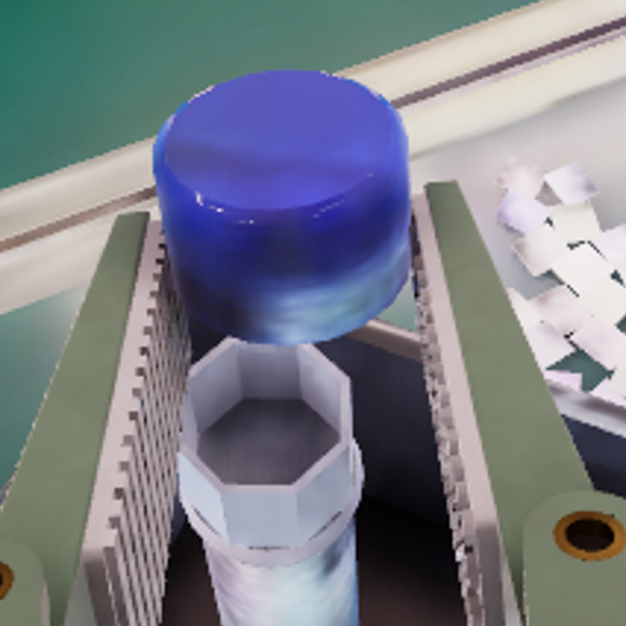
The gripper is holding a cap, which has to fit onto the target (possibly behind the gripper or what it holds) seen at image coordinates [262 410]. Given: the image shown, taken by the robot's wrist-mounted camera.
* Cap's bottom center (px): (290, 256)
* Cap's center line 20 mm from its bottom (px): (279, 144)
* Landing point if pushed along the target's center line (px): (301, 366)

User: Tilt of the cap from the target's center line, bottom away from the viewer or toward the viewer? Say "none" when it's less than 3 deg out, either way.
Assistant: Toward

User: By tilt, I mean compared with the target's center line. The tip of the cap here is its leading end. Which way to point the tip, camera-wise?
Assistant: Away from the camera.
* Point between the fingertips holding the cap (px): (295, 278)

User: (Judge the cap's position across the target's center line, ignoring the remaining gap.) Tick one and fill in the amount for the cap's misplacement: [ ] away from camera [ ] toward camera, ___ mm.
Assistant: Away from camera, 6.8 mm

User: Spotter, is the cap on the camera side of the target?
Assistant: No
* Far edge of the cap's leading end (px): (280, 179)
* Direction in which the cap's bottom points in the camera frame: [0.09, 0.84, 0.54]

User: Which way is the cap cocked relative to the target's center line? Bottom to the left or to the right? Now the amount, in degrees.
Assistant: 0 deg
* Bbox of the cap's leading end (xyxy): [170, 179, 411, 345]
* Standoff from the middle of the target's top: 29.4 mm
